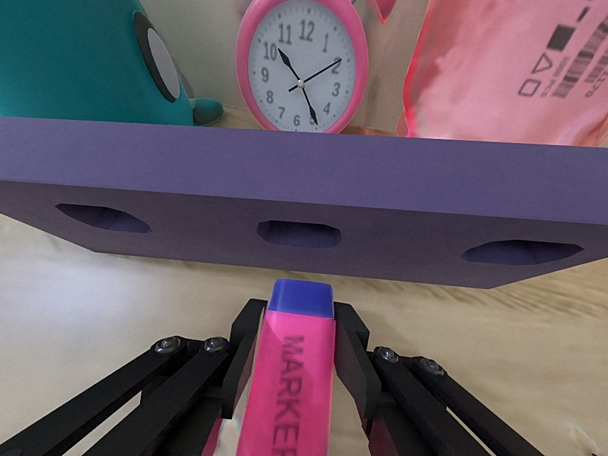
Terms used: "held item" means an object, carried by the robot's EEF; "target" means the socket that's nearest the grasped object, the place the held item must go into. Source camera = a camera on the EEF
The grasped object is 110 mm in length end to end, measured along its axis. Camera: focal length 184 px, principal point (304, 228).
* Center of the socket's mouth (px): (298, 235)
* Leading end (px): (303, 284)
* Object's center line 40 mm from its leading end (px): (288, 421)
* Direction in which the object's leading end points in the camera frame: [0.11, -0.88, 0.46]
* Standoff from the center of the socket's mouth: 11 mm
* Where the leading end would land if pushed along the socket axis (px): (306, 257)

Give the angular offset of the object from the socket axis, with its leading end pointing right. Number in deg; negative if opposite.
+1

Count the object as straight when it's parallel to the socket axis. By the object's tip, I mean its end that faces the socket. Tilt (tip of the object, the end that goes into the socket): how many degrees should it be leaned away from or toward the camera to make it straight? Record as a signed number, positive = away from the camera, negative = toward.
3°

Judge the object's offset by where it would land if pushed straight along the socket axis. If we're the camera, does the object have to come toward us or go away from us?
toward us

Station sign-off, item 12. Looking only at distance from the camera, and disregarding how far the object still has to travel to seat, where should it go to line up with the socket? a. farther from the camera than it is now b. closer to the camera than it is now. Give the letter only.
b
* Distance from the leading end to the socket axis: 19 mm
